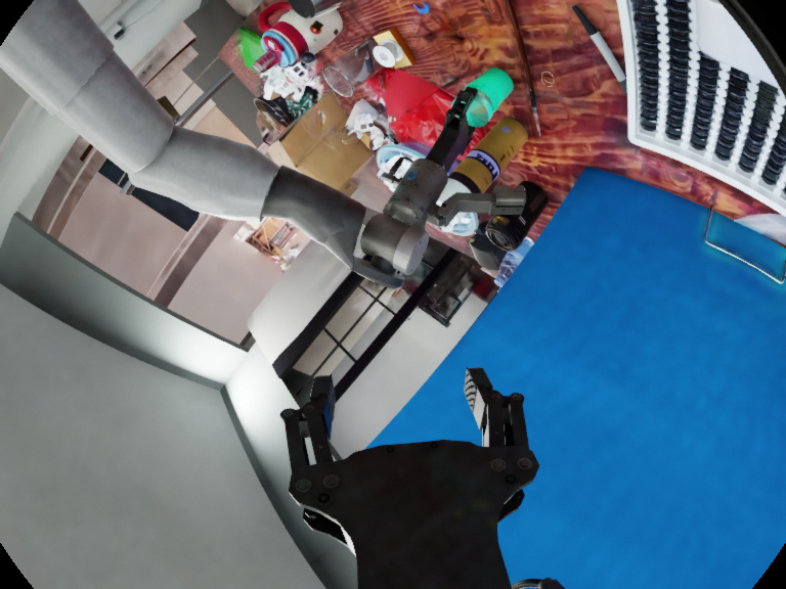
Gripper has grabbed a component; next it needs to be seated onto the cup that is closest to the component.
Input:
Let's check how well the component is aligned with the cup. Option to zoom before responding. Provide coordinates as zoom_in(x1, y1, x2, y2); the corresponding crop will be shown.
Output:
zoom_in(420, 40, 530, 150)
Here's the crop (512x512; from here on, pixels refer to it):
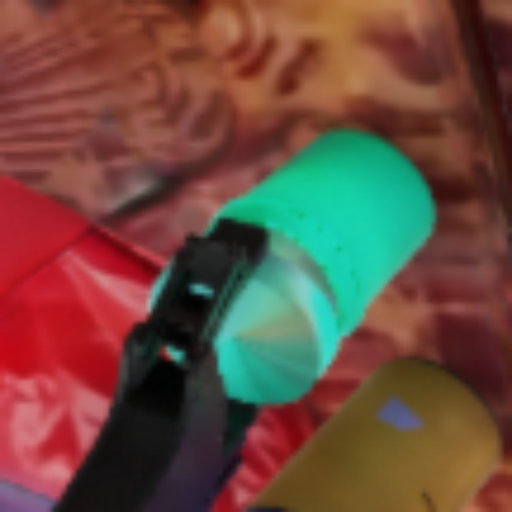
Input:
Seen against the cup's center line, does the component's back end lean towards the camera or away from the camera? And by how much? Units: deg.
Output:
towards, 4°
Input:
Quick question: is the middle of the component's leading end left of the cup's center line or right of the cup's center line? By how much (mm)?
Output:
right, 1.6 mm
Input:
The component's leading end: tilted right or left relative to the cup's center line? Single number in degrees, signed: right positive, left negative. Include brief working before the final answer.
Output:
Leading end at (250, 311)
10 mm back along its center line: (239, 327)
If it were straight, that would be at (235, 326)
The difference has a component of 3.9 px right
At about 2.9 px/mm, that's 3.9 / 2.9 = 1.3 mm
Its back end leans asin(1.3 / 10) = 7° that way, so its leading end points left
Answer: -7
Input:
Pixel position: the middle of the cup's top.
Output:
(271, 284)
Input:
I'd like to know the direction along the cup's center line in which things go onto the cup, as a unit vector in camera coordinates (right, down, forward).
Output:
[0.64, -0.77, 0.07]
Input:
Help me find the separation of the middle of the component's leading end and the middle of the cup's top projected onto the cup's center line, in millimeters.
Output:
14.2 mm
